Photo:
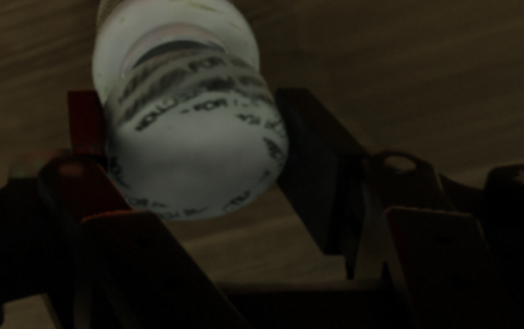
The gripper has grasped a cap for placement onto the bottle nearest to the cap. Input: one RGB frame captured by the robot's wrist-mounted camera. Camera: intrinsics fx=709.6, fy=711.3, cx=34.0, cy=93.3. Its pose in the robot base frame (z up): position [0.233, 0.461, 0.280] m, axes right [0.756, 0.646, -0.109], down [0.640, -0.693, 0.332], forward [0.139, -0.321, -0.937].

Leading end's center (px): (184, 112)
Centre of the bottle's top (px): (181, 95)
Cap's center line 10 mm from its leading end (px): (192, 141)
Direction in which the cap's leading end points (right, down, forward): [0.00, -0.63, 0.78]
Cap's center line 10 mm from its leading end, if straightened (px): (188, 128)
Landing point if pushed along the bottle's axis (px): (180, 94)
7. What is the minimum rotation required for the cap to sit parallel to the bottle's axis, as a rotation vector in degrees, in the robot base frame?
[-11, -17, 0]
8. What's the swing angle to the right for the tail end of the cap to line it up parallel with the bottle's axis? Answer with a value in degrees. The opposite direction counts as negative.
0
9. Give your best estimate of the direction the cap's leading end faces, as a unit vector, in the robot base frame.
[-0.30, 0.19, -0.94]
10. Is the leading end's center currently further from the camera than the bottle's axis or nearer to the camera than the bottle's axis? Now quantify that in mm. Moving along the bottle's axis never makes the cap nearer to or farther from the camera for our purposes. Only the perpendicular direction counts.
0 mm
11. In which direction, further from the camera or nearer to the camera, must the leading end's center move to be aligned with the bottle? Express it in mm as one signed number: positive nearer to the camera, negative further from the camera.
0
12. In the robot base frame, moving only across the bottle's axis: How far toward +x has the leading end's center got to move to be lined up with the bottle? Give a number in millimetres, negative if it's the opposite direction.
0
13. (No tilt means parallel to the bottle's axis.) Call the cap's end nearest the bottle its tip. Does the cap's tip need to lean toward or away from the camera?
It needs to lean away from the camera.
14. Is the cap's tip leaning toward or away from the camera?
It's leaning toward the camera.
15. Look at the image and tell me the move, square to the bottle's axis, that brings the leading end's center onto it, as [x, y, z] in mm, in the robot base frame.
[0.3, -0.1, 0.0]
